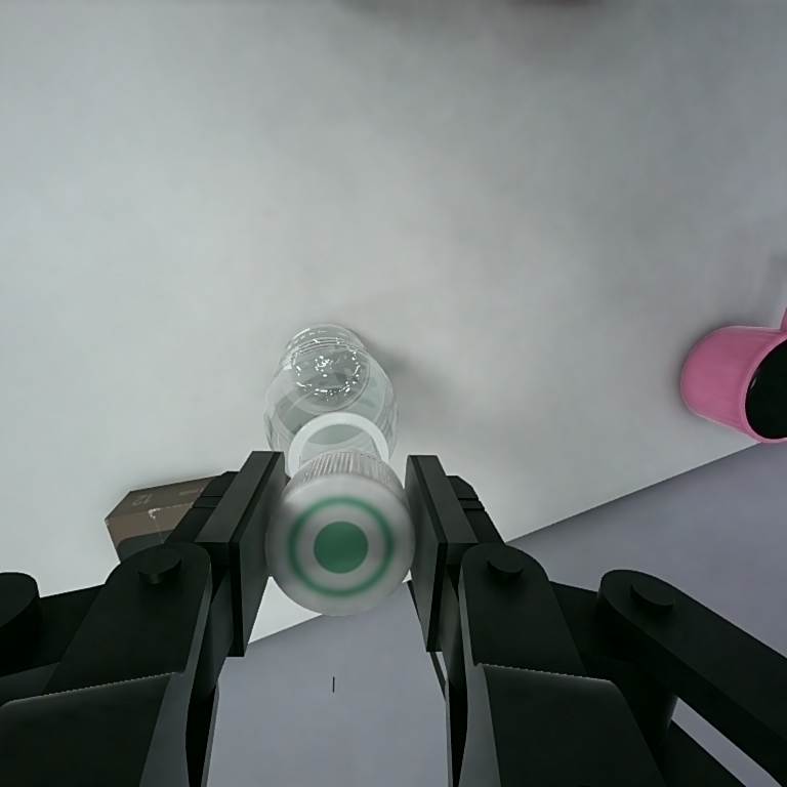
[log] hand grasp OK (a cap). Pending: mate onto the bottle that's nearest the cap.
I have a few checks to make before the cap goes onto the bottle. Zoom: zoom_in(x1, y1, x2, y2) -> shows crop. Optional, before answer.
zoom_in(210, 370, 450, 610)
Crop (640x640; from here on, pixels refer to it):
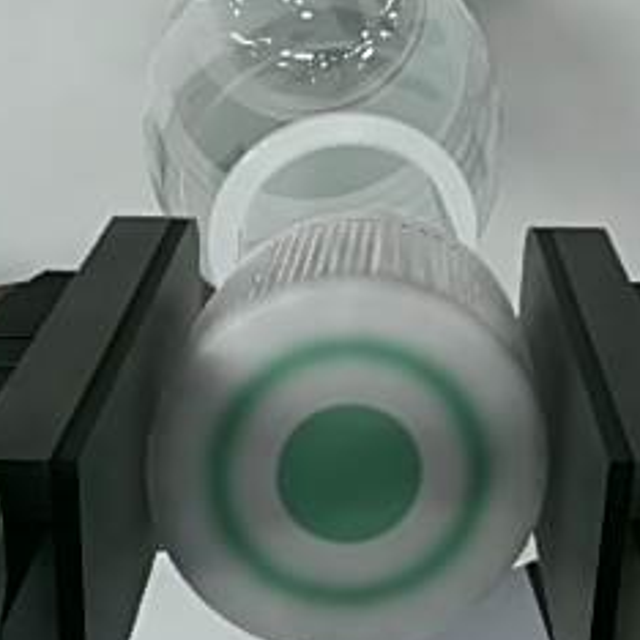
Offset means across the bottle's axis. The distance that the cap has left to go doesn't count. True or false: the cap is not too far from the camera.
True
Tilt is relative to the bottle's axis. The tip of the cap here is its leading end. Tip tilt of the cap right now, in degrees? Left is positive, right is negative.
-6°
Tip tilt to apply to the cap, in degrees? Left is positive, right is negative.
+6°
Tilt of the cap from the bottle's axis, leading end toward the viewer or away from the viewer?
Away
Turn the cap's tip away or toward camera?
toward
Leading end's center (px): (361, 369)
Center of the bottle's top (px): (357, 314)
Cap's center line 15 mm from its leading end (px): (353, 444)
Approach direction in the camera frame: [-0.20, -0.26, 0.94]
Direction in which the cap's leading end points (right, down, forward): [-0.08, -0.11, 0.99]
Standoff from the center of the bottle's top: 14 mm
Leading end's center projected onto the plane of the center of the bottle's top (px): (350, 298)
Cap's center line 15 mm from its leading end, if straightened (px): (377, 470)
